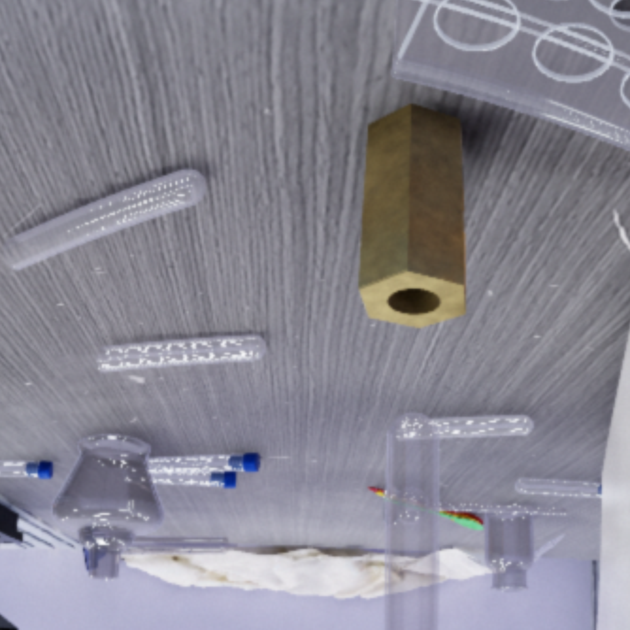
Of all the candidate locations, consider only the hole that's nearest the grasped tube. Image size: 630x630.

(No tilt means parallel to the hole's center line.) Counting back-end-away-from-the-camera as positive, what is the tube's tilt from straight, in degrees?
4 degrees
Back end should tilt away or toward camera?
toward
